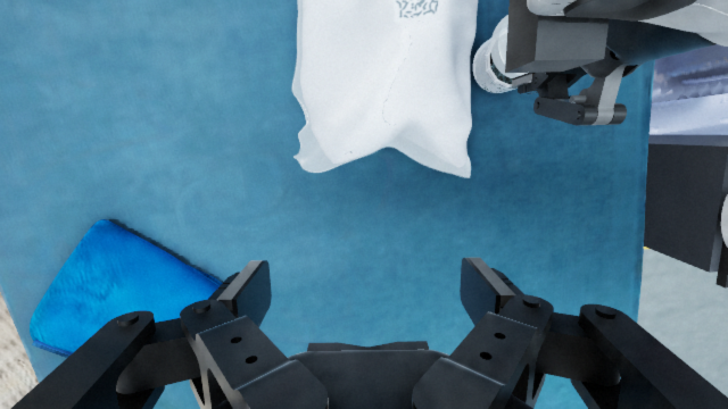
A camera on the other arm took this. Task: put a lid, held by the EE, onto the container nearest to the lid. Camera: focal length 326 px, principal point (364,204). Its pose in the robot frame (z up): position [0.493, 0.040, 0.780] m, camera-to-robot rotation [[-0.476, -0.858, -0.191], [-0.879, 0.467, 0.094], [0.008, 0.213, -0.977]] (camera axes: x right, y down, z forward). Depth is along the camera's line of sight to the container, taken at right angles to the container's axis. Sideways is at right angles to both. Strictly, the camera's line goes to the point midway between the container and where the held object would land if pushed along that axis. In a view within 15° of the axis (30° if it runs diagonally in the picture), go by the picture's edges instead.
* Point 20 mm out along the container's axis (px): (527,51)
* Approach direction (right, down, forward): [-0.01, -0.21, 0.98]
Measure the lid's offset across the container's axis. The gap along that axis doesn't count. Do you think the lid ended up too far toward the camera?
No
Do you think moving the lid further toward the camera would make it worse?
No
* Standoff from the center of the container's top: 3.4 mm
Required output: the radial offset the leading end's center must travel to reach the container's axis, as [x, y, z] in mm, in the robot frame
[-6.5, 5.8, 0.0]
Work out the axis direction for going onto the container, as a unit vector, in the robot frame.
[0.00, 0.00, -1.00]
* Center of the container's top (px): (515,57)
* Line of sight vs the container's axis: 26°
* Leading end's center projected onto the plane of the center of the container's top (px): (518,46)
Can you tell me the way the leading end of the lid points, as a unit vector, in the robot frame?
[0.06, 0.10, -0.99]
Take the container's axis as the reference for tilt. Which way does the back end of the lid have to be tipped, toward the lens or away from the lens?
Toward the lens
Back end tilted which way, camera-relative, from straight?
Away from the camera.
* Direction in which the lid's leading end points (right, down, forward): [-0.13, -0.21, 0.97]
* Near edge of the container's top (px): (490,70)
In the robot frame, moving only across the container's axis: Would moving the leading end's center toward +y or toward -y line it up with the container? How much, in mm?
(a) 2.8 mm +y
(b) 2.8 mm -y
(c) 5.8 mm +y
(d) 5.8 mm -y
c
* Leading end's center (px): (520,45)
